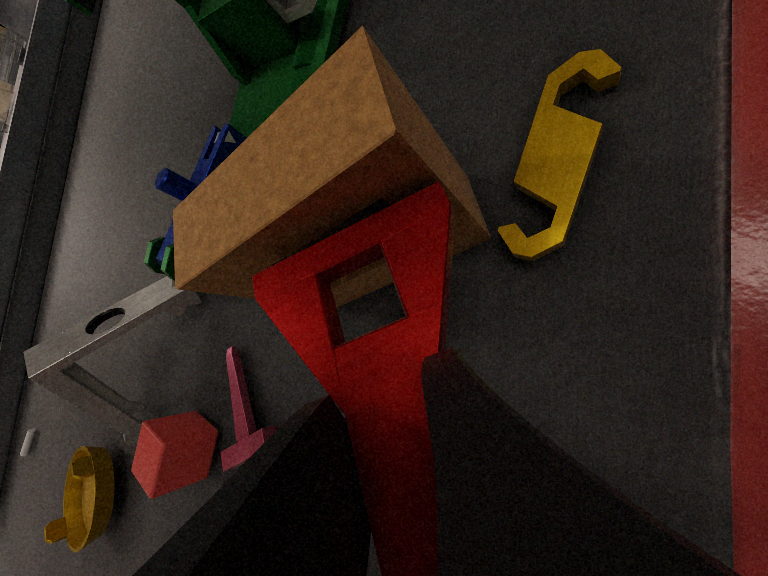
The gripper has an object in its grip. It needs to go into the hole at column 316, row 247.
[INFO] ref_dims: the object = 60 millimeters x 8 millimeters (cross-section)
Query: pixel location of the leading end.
[345, 237]
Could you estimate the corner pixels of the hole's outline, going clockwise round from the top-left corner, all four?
[249, 278], [381, 197], [397, 209], [270, 282]
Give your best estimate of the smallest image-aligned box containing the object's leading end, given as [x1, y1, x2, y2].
[251, 179, 444, 284]
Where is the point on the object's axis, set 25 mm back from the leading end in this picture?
[368, 314]
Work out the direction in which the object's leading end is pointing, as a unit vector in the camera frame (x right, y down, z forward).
[-0.29, -0.85, 0.43]
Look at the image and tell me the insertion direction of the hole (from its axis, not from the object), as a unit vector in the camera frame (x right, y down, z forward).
[-0.23, -0.92, 0.30]
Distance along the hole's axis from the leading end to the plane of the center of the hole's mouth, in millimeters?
6.7 mm
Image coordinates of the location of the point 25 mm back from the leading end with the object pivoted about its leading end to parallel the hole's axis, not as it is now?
[363, 320]
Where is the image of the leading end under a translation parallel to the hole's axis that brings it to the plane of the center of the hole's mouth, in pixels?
[340, 218]
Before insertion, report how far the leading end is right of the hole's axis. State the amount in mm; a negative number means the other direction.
9.3
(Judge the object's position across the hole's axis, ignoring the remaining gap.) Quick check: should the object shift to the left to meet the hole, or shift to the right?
It should shift to the left.
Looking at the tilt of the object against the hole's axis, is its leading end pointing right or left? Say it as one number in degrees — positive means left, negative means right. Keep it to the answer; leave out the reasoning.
3
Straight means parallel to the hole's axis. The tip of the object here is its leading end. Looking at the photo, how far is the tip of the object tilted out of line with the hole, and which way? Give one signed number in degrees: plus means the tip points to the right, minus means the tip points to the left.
-3°
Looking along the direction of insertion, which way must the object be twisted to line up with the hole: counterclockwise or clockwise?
counterclockwise
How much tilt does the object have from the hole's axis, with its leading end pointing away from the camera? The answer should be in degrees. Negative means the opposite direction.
9
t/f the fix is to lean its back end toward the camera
false
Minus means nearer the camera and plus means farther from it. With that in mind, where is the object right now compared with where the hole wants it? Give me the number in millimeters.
-15.4 mm
